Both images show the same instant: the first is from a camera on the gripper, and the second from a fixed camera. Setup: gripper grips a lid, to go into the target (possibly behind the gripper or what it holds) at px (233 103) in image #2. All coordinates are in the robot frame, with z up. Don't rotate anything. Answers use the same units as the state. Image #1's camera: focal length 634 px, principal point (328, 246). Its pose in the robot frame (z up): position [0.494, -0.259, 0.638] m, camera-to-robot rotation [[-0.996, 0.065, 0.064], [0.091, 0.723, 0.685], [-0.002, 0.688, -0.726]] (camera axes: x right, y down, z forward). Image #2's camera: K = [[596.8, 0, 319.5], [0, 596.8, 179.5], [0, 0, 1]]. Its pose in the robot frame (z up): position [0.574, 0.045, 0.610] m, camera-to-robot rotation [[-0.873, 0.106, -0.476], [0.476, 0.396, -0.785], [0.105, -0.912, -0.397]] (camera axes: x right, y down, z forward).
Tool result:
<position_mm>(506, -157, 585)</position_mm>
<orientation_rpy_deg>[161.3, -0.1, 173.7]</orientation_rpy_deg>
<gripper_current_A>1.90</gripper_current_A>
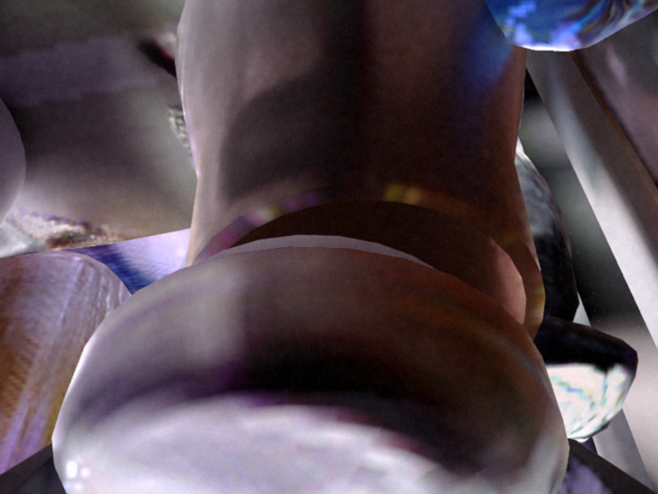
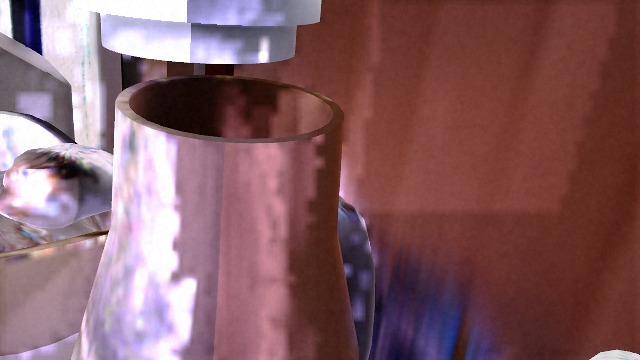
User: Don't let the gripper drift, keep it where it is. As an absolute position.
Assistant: (506, -157, 585)
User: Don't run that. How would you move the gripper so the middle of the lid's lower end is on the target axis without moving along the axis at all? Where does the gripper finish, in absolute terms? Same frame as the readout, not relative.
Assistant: (497, -147, 585)
